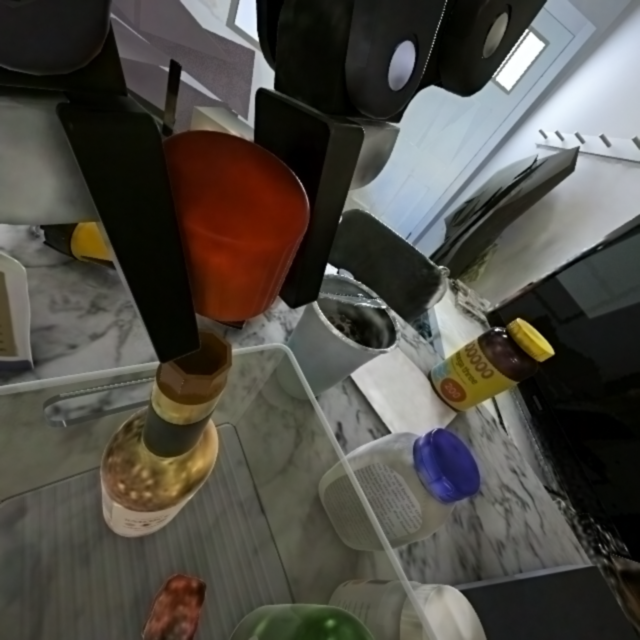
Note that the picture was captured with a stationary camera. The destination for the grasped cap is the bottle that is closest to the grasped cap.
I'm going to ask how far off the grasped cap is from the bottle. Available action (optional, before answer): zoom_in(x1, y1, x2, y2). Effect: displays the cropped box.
zoom_in(0, 100, 360, 460)
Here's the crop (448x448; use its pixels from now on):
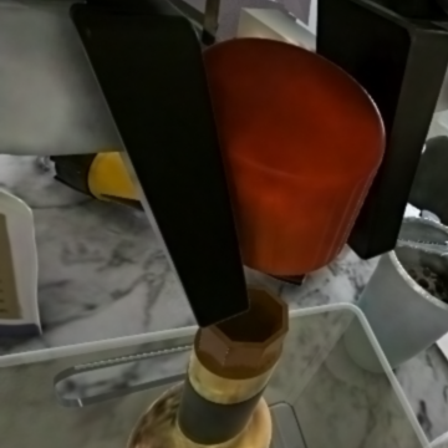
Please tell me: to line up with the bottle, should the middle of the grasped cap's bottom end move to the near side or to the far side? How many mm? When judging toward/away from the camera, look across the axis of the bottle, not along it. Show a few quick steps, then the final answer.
Lower end at [281, 214], bottle at [249, 314]
Gap along the axis ≈ 32.1 mm
Pushed straight on, it lands at [244, 318]
Its miss has a component of 5.6 px to the near side
Scale that way ≈ 3.7 px/mm
Offset = 5.6 / 3.7 = 1.5 mm
So: far side, 1.5 mm
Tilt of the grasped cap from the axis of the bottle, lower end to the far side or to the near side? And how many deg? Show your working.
If it were straight, the grasped cap would be seen about 52° from end-on
It's seen about 34° from end-on
Its tail end leans 52 - 34 = 18° to the near side, so its lower end points to the far side
So: far side, 18 deg
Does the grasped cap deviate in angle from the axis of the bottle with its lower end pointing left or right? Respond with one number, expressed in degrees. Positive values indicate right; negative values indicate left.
2
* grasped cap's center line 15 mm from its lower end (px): [296, 151]
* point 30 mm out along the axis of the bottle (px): [283, 219]
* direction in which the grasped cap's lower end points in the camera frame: [-0.43, 0.40, 0.81]
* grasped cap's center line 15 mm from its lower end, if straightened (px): [308, 134]
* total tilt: 18 deg
